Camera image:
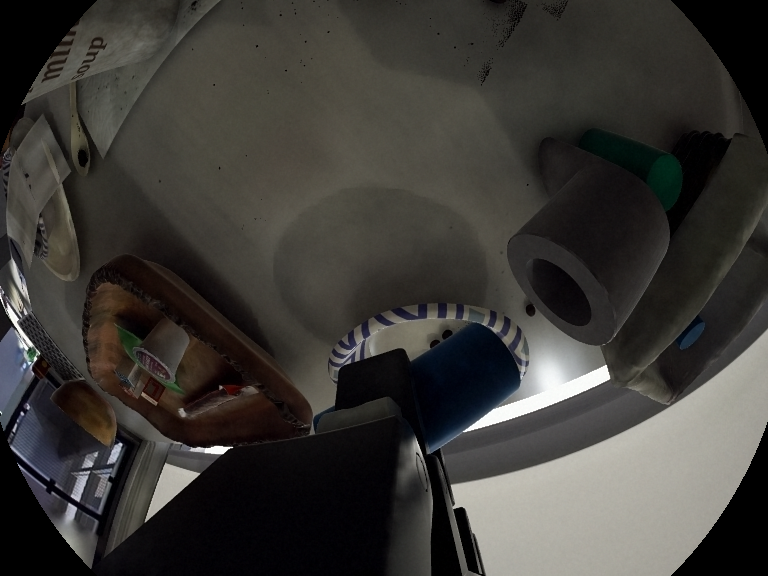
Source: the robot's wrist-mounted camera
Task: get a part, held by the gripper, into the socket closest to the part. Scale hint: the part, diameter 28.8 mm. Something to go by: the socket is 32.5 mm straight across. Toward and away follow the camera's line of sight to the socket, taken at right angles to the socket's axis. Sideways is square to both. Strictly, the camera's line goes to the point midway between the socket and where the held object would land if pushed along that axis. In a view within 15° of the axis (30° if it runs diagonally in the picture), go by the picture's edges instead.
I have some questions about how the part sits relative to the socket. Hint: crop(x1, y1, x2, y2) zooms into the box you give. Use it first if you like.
crop(360, 190, 670, 500)
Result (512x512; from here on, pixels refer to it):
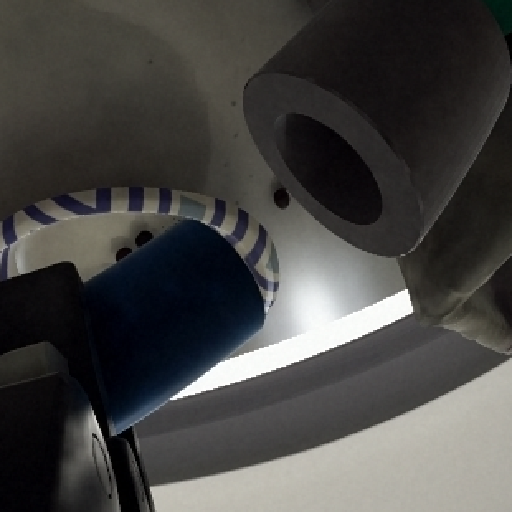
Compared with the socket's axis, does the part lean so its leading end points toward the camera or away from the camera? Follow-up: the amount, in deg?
away, 15 deg
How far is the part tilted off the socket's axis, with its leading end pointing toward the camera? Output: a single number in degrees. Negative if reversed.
-15
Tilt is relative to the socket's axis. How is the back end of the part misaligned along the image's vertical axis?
Tilted up
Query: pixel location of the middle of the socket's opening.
(325, 171)
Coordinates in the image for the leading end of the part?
(218, 276)
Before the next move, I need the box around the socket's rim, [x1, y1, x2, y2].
[273, 113, 382, 224]
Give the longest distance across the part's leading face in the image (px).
136 px
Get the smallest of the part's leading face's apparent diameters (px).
54 px
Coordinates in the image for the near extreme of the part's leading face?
(242, 256)
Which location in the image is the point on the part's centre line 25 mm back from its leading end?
(119, 346)
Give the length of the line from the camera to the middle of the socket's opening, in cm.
10.9 cm
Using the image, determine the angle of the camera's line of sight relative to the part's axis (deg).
67 deg
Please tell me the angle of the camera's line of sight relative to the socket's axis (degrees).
64 deg
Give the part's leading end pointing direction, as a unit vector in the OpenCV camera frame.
[0.86, -0.47, 0.20]
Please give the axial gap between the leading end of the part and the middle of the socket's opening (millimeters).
33.9 mm
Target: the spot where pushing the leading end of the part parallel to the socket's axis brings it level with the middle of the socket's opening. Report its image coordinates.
(324, 169)
